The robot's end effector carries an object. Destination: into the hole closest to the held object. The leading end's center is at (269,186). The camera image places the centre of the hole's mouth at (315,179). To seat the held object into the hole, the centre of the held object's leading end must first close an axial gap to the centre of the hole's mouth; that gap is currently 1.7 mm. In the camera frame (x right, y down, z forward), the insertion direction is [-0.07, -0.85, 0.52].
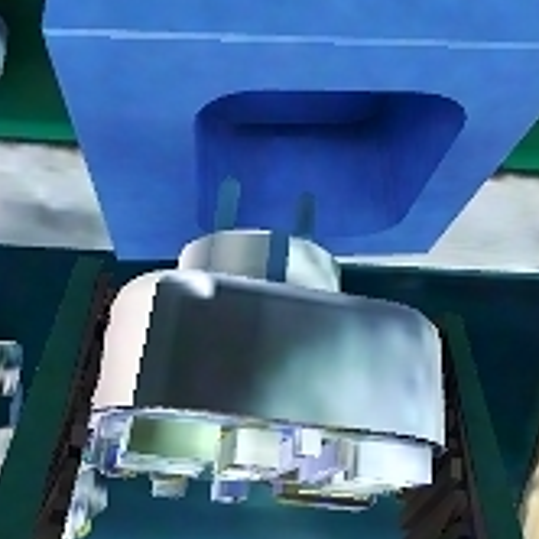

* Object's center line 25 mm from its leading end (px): (258,286)
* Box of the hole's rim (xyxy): [192, 88, 485, 239]
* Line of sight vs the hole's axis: 65°
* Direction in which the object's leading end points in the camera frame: [0.06, -0.81, 0.58]
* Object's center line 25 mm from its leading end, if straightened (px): (273,289)
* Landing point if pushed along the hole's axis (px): (269,179)

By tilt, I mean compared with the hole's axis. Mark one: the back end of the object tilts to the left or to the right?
left

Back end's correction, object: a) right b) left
a

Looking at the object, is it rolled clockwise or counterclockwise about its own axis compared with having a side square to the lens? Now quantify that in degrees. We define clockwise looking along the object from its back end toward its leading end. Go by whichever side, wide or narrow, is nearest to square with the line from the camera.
10° clockwise

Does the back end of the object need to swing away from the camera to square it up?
Yes

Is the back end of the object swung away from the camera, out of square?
No

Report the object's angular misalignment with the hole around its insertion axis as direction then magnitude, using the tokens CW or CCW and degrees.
CW 9

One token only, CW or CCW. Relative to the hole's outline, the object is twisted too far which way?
CW
